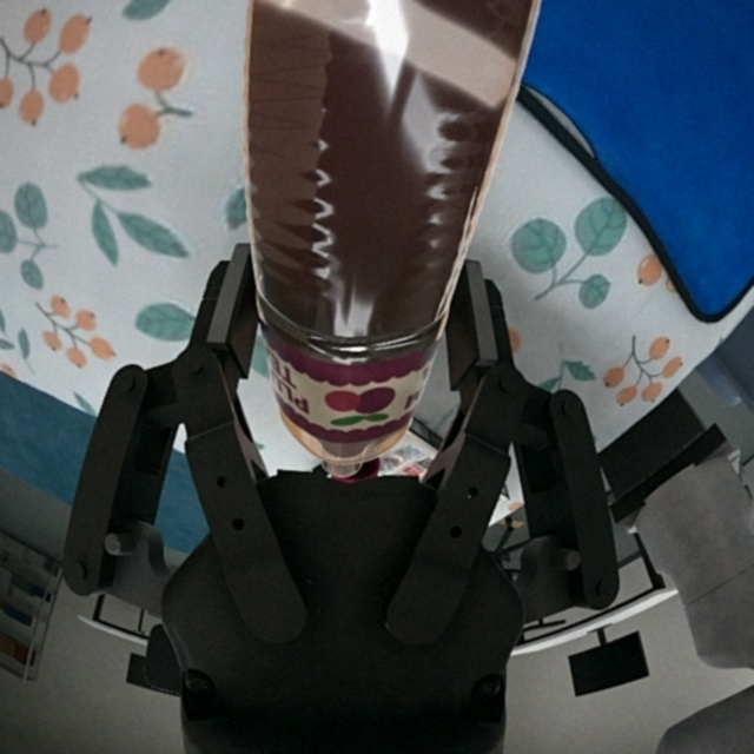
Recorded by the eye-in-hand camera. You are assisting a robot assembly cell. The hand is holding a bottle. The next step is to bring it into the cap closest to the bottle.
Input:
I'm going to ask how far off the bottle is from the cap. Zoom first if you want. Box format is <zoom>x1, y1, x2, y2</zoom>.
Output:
<zoom>230, 310, 480, 560</zoom>
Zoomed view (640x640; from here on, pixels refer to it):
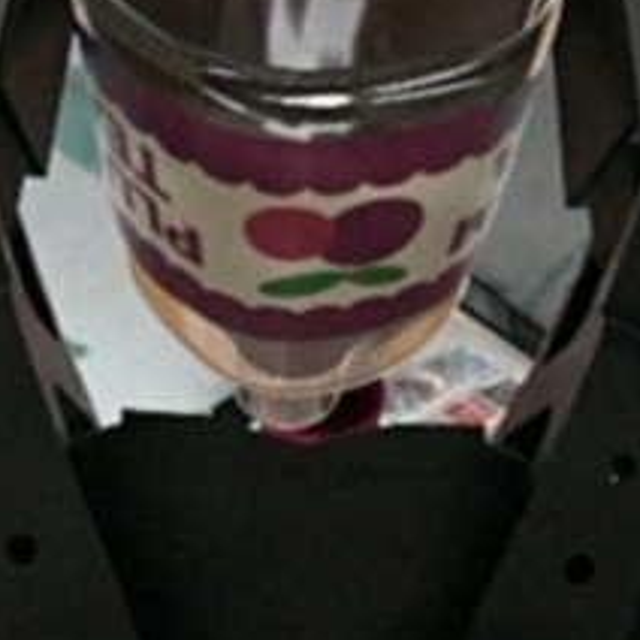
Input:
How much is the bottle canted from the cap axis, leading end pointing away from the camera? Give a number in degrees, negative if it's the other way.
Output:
12
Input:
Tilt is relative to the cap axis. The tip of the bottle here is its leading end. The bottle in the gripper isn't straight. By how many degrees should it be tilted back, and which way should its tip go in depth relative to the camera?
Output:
12°, tip toward the camera
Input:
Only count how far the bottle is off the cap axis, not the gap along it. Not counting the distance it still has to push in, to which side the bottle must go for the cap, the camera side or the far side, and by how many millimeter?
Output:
To the far side, 5.0 mm.
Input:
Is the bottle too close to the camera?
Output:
Yes.
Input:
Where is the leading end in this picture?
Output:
(287,378)
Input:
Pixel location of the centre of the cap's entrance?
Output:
(323,388)
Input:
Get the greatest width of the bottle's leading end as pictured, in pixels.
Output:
109 px
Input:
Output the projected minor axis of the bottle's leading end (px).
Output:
97 px
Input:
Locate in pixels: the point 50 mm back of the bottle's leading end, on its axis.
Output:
(295,264)
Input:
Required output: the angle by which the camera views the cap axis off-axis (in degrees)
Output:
37 degrees
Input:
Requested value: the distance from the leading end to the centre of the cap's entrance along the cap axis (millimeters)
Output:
9.4 mm
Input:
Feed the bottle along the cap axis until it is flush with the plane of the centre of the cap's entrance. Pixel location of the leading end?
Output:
(285,401)
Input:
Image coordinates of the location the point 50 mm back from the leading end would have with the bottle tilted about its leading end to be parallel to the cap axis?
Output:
(299,222)
